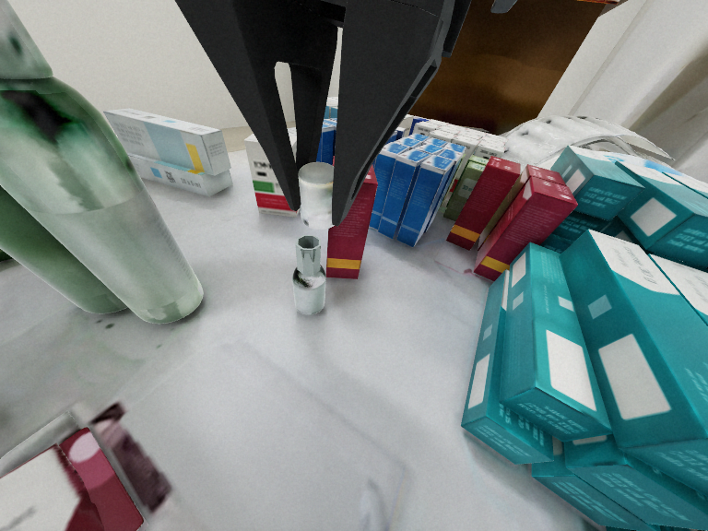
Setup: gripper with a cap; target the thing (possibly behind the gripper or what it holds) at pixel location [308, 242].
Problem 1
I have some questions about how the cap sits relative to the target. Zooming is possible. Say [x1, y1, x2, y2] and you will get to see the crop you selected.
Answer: [240, 130, 410, 300]
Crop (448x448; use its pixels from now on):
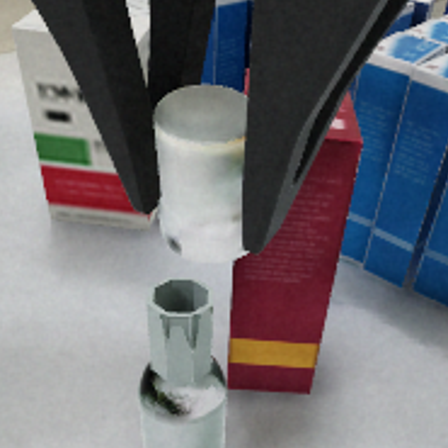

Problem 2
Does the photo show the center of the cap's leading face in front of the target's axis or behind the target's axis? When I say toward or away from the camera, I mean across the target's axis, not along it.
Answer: In front

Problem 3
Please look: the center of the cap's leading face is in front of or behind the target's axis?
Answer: In front

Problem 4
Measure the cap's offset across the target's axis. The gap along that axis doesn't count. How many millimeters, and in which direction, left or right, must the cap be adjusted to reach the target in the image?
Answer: 7.6 mm, left

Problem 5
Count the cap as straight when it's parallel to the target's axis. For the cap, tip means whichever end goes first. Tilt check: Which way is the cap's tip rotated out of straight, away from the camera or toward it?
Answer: The tip is rotated 15° away from the camera.

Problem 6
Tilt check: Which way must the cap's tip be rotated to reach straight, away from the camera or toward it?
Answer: The tip must be rotated 15° toward the camera.

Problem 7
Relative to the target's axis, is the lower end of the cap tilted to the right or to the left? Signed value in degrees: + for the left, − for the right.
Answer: -4

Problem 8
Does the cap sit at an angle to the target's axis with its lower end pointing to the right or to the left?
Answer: Right

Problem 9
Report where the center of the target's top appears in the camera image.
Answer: (181, 296)

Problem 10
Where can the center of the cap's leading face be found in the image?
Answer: (213, 230)

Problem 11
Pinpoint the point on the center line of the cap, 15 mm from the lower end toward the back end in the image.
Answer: (210, 177)

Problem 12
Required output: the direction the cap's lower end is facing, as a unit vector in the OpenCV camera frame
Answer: [-0.09, 0.50, 0.86]

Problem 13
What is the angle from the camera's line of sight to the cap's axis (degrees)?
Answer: 43°

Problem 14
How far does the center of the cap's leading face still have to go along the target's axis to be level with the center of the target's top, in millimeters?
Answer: 22.3 mm

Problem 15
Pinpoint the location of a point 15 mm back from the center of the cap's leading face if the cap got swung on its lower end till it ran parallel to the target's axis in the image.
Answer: (215, 165)

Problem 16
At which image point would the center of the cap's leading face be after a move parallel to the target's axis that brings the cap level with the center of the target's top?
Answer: (211, 307)
